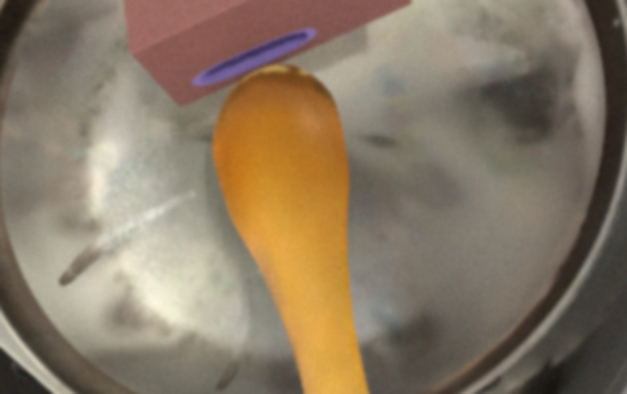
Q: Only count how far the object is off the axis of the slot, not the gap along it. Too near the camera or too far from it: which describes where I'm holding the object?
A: Too far from it.
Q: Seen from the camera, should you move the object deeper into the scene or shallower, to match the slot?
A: Shallower
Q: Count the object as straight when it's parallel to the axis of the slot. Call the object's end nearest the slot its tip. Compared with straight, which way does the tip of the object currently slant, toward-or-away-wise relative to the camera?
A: Away from the camera
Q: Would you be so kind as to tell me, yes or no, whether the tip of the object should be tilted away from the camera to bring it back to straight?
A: No
